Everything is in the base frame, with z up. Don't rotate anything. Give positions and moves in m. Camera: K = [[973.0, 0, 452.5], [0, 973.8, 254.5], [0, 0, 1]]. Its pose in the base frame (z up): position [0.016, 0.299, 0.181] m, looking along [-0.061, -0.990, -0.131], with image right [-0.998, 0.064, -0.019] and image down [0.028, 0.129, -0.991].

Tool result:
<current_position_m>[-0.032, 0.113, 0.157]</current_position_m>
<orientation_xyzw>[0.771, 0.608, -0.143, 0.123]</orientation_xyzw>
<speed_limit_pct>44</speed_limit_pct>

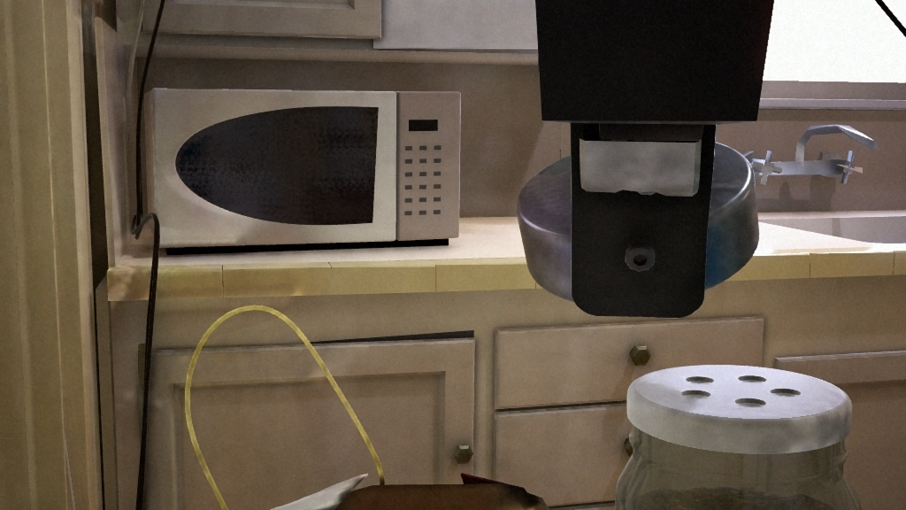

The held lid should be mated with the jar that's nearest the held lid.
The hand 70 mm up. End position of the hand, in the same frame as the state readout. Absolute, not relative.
[-0.032, 0.113, 0.227]

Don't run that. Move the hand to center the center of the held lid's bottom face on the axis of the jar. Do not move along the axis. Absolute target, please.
[-0.045, 0.133, 0.157]
